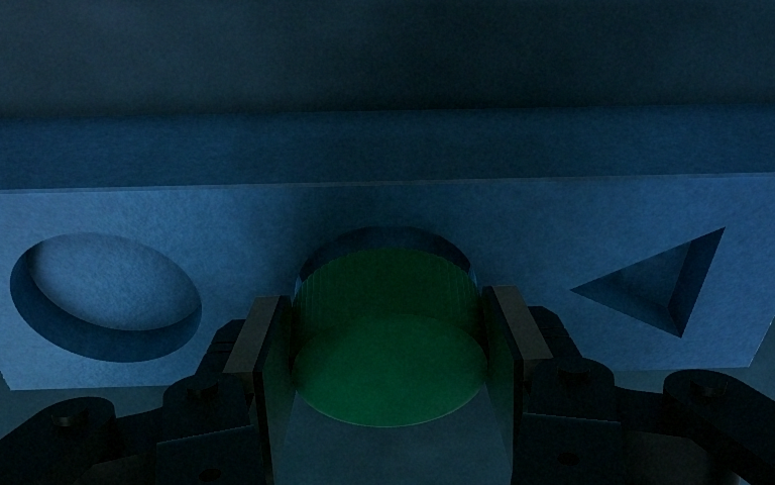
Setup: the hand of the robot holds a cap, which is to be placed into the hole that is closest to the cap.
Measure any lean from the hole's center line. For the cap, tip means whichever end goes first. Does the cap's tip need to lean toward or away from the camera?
It needs to lean away from the camera.
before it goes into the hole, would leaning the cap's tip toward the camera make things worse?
yes
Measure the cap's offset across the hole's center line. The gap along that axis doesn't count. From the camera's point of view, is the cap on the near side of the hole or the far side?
The near side.
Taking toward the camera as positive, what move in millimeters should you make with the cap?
-4.3 mm
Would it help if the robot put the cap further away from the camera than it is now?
Yes
